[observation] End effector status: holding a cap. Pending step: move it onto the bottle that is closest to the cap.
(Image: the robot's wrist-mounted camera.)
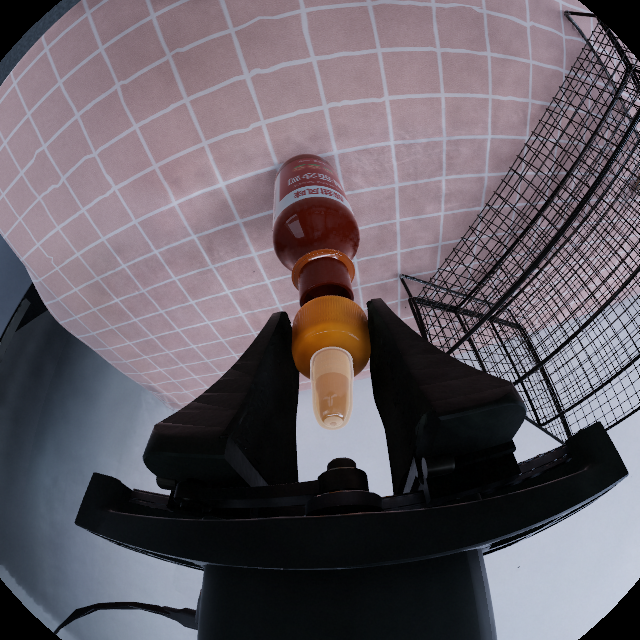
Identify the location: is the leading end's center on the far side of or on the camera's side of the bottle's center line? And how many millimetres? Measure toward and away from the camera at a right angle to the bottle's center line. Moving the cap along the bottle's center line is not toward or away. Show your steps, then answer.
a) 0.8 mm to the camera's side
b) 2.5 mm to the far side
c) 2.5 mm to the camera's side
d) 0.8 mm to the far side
Leading end at (330, 327), bottle at (327, 302)
Gap along the axis ≈ 12.6 mm
Pushed straight on, it lands at (326, 306)
Its miss has a component of 3.7 px away from the camera
Scale that way ≈ 1.5 px/mm
Offset = 3.7 / 1.5 = 2.5 mm
Answer: b
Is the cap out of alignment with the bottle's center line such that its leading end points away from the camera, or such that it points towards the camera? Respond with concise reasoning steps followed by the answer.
If it were straight, the cap would be seen about 52° from end-on
It's seen about 36° from end-on
Its tail end leans 52 - 36 = 16° towards the camera, so its leading end points away from the camera
Answer: Away
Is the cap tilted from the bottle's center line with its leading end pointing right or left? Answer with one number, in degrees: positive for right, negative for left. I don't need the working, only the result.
3
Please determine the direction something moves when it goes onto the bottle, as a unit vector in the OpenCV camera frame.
[-0.10, -0.76, 0.64]
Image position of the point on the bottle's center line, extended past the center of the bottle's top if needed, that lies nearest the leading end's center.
(330, 324)
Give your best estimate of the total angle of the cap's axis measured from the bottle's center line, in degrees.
17°
